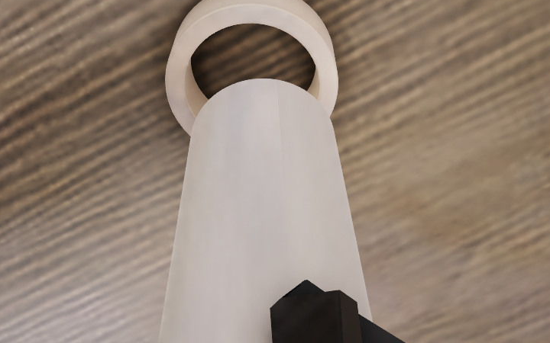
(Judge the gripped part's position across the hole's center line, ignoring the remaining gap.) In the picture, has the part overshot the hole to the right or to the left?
It has overshot to the right.
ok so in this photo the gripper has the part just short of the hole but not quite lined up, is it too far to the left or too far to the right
too far to the right
